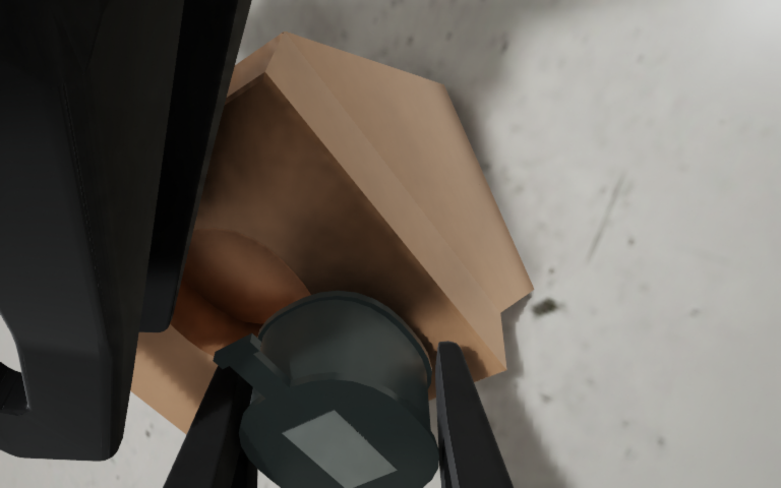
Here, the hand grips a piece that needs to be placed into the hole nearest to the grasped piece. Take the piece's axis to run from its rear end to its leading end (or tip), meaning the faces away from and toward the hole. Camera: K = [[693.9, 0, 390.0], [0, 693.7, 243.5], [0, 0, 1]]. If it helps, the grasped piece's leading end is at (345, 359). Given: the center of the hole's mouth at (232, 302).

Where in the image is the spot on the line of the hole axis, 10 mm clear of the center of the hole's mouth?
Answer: (219, 340)
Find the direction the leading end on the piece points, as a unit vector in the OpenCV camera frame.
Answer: [-0.02, -0.60, 0.80]
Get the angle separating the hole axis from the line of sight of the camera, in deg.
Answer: 44
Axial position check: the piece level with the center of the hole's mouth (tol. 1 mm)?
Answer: No
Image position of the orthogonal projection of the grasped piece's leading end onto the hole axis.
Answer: (223, 330)
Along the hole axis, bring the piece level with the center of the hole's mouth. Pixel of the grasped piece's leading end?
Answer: (349, 330)
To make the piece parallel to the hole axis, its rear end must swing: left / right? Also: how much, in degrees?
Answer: 3° left
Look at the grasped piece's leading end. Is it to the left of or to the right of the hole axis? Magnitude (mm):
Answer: 22.8 mm right
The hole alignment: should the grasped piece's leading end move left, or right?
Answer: Left
